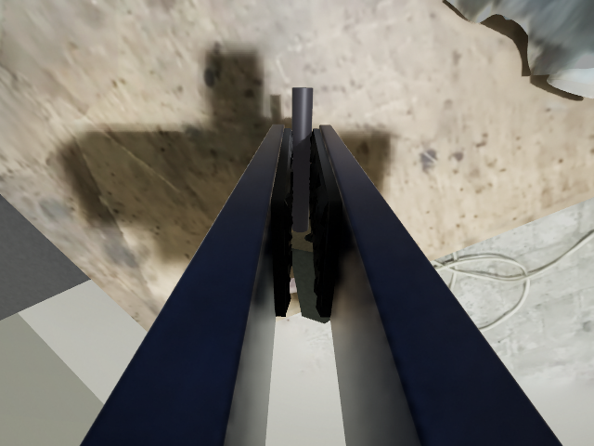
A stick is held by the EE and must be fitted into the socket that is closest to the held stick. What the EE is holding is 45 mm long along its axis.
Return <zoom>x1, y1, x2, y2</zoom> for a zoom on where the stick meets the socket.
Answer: <zoom>240, 130, 390, 280</zoom>
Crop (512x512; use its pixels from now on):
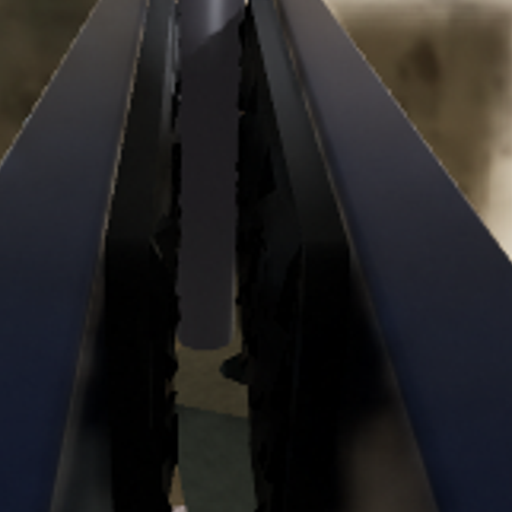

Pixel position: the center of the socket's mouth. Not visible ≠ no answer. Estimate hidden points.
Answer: (248, 366)

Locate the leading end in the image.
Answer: (204, 336)

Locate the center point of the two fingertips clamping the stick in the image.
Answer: (207, 128)

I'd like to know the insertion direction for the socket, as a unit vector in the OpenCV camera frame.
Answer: [0.14, 0.88, 0.46]

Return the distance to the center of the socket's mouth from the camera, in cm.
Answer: 10.4 cm

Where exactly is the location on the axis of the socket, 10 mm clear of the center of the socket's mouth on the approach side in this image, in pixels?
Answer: (237, 286)

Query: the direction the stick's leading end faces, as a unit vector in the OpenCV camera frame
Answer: [-0.01, 0.88, 0.47]

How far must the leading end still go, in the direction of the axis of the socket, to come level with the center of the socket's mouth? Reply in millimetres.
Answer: 6.6 mm

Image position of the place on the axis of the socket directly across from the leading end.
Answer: (241, 313)

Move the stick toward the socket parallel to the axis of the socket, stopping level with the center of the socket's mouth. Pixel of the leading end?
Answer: (213, 390)

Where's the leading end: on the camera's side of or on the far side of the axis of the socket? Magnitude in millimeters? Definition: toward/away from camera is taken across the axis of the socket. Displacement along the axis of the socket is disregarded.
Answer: camera's side, 3.8 mm

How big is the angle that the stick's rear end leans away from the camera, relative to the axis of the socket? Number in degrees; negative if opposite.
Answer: -1

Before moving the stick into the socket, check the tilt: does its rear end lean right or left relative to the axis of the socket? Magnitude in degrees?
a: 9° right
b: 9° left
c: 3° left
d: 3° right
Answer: a

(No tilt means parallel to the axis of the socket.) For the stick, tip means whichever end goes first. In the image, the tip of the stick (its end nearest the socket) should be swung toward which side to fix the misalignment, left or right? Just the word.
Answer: right

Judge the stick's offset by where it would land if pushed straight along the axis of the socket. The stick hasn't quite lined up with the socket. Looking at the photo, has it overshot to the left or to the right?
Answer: It has overshot to the left.

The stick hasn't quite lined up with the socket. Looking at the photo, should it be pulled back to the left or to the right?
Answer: It should be pulled back to the right.

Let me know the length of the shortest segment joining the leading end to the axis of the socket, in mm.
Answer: 5.7 mm
